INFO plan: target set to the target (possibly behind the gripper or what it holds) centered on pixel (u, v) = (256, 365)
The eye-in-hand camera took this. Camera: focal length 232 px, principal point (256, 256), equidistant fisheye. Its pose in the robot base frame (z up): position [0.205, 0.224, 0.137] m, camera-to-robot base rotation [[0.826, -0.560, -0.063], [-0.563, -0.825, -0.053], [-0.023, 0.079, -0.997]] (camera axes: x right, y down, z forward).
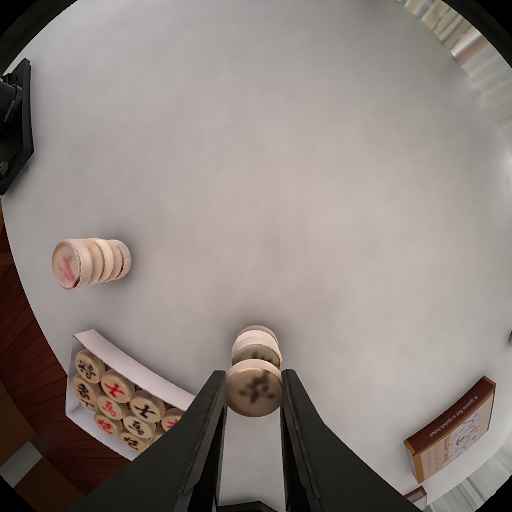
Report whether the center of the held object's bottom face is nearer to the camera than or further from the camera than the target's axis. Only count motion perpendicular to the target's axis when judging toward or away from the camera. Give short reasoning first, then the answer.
Leading end at (254, 383), target at (256, 365)
Gap along the axis ≈ 18.9 mm
Pushed straight on, it lands at (255, 362)
Its miss has a component of 2.5 px nearer to the camera
Scale that way ≈ 1.59 px/mm
Offset = 2.5 / 1.59 = 1.6 mm
Answer: nearer
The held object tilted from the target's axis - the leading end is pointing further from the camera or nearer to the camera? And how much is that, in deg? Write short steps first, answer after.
Leading end at (254, 383)
10 mm back along its center line: (253, 394)
If it were straight, that would be at (253, 397)
The difference has a component of 2.5 px nearer to the camera
At about 1.8 px/mm, that's 2.5 / 1.8 = 1.4 mm
Its back end leans asin(1.4 / 10) = 8° that way, so its leading end points further from the camera
Answer: 8° further
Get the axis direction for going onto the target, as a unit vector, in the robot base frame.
[0.00, 0.00, -1.00]
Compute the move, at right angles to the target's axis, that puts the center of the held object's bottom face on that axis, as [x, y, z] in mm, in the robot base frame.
[-0.3, -1.7, 0.0]
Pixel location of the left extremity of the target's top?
(231, 363)
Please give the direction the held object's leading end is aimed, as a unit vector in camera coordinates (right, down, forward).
[0.01, 0.06, 1.00]
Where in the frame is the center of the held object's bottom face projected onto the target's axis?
(255, 386)
